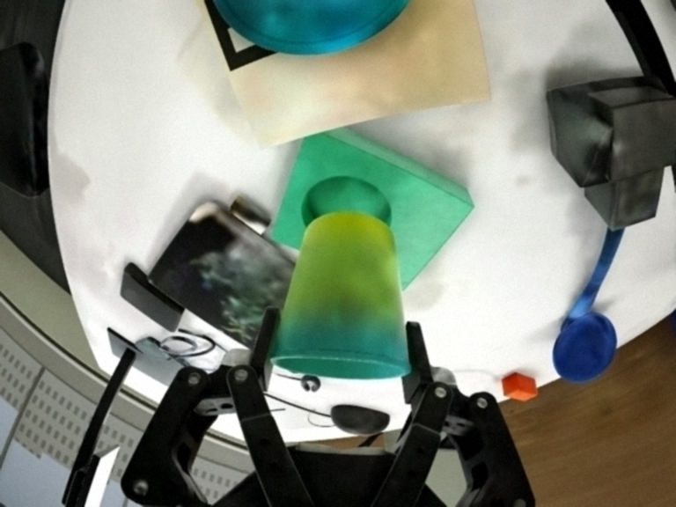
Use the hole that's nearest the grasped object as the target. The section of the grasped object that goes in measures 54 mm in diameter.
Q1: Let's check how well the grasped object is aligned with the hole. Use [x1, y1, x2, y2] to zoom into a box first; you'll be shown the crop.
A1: [210, 190, 500, 480]
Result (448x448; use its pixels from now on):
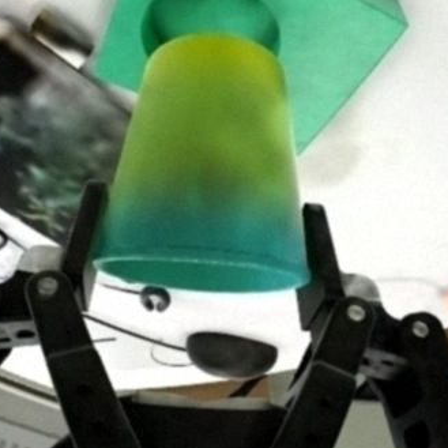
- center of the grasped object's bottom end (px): x=215, y=73
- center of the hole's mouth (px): x=209, y=41
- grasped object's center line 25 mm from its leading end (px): x=211, y=133
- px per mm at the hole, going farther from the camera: 2.0
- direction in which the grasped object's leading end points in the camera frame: [0.08, -0.85, 0.51]
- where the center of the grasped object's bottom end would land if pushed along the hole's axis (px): x=221, y=42
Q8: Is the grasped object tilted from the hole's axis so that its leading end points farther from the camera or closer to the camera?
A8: closer
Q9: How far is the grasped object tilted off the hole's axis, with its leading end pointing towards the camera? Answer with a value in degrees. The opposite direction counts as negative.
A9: 16.0
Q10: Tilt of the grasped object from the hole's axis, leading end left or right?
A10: left
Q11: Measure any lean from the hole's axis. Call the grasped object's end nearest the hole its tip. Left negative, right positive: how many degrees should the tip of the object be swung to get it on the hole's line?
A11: 5.5°
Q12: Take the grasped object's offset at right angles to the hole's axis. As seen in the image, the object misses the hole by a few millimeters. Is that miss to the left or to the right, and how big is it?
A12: To the right, 4.8 mm
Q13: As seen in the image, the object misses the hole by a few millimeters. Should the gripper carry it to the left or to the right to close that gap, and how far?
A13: To the left, 4.8 mm
